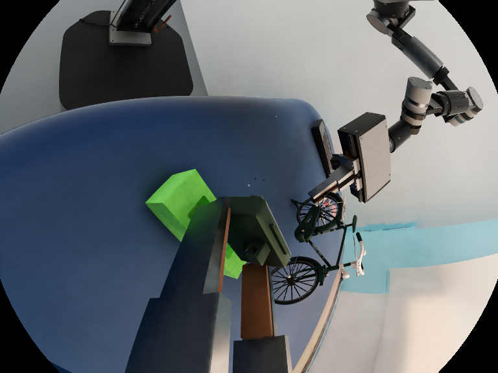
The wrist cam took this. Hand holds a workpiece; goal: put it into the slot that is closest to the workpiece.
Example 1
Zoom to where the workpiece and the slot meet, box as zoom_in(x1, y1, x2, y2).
zoom_in(140, 150, 300, 310)
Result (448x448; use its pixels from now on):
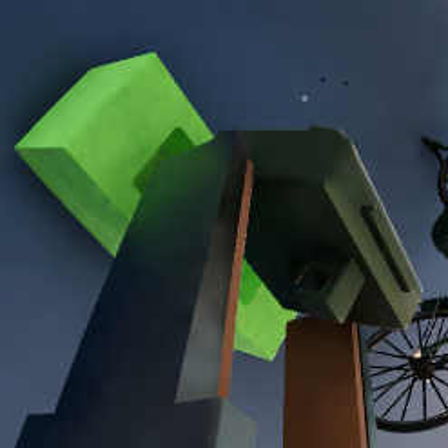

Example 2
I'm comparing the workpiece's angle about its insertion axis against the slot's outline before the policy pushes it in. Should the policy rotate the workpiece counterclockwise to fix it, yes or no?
Yes.

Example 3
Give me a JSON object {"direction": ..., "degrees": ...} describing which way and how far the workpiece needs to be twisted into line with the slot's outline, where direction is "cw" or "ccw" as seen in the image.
{"direction": "ccw", "degrees": 3}

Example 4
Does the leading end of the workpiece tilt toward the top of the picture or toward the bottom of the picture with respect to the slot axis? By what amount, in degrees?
0 degrees

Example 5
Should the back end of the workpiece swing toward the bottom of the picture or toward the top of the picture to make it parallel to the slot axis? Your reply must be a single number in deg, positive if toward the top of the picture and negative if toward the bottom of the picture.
0

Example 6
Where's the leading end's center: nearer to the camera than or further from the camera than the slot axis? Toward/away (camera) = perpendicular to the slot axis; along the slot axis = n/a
Nearer

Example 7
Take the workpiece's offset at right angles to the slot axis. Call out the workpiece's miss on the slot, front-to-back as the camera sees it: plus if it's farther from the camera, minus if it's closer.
-3 mm

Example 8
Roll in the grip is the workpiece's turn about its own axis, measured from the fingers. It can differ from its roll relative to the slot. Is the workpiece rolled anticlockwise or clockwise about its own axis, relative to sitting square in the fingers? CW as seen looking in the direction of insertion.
Clockwise
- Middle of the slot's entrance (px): (214, 223)
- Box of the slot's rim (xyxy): [130, 123, 279, 308]
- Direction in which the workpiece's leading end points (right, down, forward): [-0.79, 0.08, 0.61]

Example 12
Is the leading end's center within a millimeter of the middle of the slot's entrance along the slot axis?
No
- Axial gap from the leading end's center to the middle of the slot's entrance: 16 mm
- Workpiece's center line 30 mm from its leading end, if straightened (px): (380, 239)
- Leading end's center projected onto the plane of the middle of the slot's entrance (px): (204, 220)
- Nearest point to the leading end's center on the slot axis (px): (263, 229)
